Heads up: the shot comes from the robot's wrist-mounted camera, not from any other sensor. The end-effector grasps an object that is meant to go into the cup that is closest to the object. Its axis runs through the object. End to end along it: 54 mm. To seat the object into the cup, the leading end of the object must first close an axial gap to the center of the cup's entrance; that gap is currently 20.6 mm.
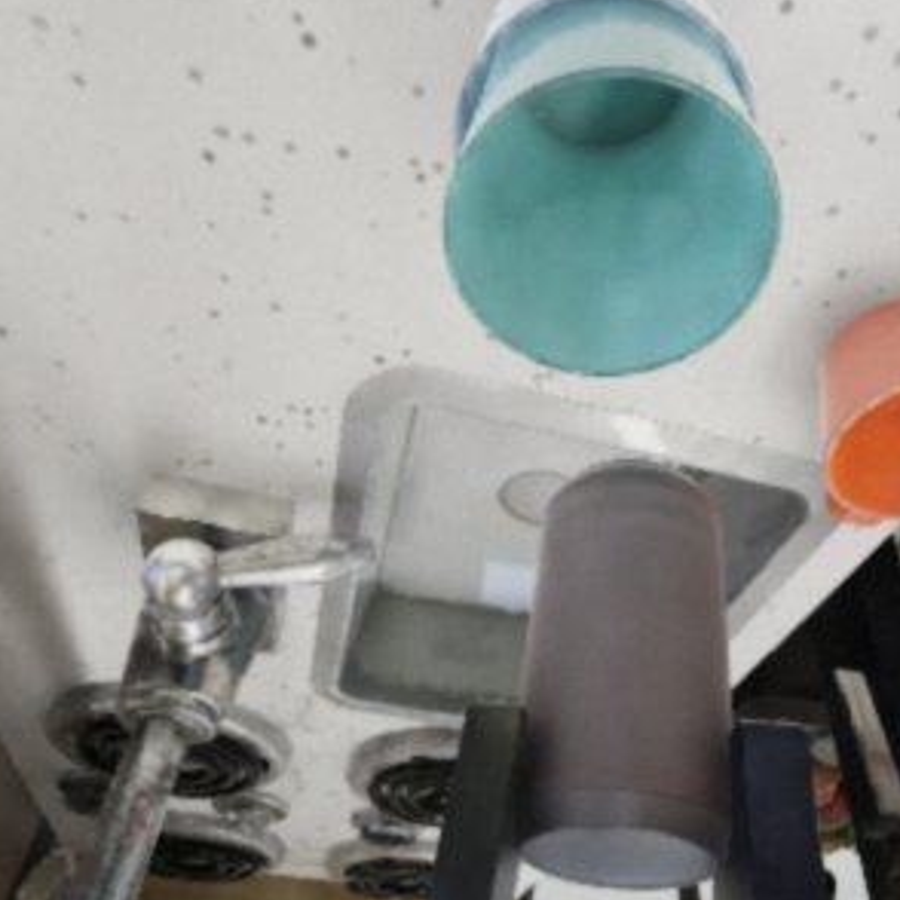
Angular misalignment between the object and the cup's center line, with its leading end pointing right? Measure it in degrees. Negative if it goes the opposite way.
4

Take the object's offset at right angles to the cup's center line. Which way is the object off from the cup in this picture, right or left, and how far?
Right, 1.6 mm

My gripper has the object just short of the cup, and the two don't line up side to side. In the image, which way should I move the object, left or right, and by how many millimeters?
Left, 1.6 mm

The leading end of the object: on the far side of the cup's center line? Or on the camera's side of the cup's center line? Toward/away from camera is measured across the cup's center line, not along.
far side

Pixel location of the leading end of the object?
(631, 509)

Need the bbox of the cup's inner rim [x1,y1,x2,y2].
[451, 79, 773, 368]

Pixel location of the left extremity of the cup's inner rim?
(453, 256)

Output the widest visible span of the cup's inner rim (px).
324

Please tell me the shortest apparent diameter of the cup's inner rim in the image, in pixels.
286

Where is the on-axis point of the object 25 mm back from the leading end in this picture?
(626, 646)

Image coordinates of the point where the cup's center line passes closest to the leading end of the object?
(613, 336)

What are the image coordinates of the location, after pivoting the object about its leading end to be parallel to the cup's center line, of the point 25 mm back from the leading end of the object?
(637, 647)

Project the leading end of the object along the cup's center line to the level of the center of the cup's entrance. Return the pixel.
(627, 420)
